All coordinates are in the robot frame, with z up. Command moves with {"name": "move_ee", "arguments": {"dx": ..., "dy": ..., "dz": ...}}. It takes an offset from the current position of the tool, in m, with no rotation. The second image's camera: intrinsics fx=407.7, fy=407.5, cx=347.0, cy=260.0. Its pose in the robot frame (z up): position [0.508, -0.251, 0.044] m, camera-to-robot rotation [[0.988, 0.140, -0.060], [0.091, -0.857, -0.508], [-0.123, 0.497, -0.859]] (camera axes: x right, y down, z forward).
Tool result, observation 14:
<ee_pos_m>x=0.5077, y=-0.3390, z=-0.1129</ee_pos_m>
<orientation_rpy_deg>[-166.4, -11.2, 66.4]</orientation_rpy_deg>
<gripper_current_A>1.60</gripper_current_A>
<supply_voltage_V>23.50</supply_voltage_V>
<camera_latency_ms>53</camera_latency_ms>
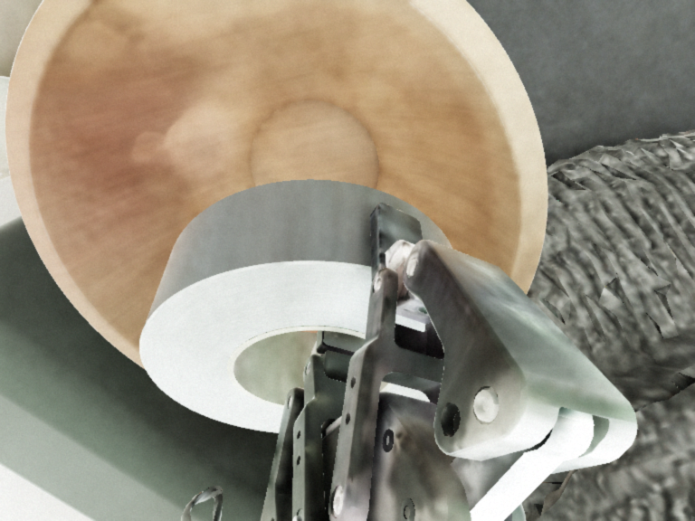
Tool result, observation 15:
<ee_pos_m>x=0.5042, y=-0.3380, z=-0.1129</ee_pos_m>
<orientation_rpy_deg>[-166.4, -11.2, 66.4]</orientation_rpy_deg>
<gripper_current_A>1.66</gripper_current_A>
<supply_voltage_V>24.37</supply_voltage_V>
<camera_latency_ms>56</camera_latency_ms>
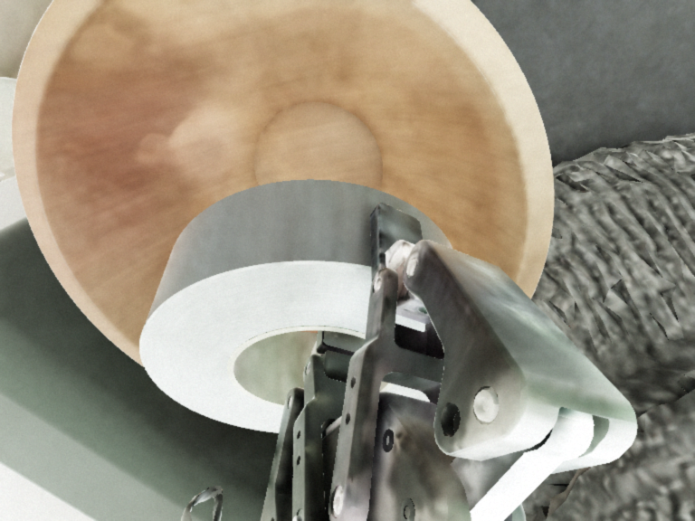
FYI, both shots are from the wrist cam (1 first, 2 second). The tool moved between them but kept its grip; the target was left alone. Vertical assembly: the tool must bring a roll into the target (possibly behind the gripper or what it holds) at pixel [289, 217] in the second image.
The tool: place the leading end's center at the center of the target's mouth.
{"name": "move_ee", "arguments": {"dx": -0.0319, "dy": 0.0138, "dz": -0.0651}}
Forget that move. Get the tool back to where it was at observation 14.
{"name": "move_ee", "arguments": {"dx": 0.0035, "dy": -0.0010, "dz": 0.0000}}
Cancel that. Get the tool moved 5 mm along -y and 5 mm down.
{"name": "move_ee", "arguments": {"dx": 0.0000, "dy": -0.0050, "dz": -0.0050}}
